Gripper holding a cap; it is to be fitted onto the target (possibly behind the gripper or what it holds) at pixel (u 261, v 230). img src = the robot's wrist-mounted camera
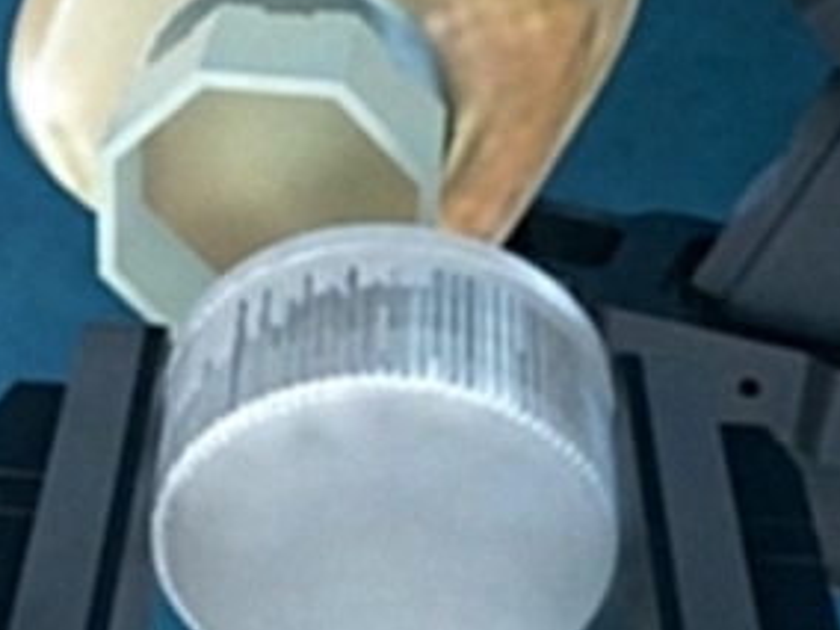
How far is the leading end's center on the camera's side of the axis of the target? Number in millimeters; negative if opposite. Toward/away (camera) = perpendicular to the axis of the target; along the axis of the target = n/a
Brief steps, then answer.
Leading end at (387, 402), target at (261, 230)
Gap along the axis ≈ 12.4 mm
Pushed straight on, it lands at (398, 323)
Its miss has a component of 64.3 px away from the camera
Scale that way ≈ 9.82 px/mm
Offset = 64.3 / 9.82 = 6.5 mm
=> -6.5

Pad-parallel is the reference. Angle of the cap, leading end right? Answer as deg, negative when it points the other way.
0

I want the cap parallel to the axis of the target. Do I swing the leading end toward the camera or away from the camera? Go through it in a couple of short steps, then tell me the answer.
If it were straight, the cap would be seen about 35° from end-on
It's seen about 41° from end-on
Its back end leans 41 - 35 = 6° away from the camera, so its leading end points toward the camera
=> away

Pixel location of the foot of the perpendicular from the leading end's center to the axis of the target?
(241, 305)
